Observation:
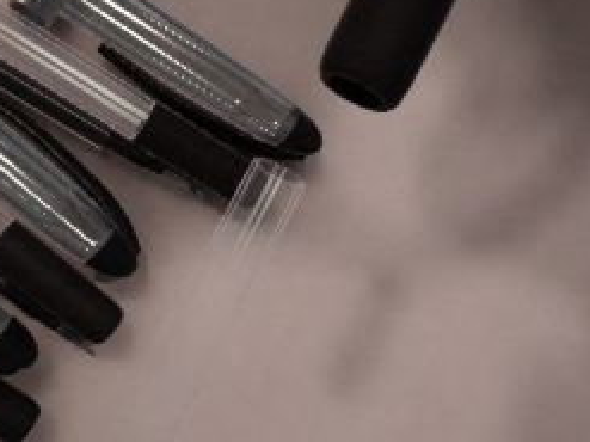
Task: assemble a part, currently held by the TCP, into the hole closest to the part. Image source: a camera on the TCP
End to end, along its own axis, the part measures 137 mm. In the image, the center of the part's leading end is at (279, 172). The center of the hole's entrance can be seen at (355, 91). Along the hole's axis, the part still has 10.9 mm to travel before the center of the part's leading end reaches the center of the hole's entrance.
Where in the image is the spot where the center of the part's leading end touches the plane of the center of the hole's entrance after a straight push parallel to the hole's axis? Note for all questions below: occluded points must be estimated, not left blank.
(330, 73)

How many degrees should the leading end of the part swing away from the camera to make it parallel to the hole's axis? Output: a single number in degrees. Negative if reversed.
-8

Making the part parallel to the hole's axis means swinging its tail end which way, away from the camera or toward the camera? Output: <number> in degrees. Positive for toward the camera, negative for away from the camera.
-8

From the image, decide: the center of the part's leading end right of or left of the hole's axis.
left

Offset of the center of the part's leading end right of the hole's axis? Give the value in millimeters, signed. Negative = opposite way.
-3
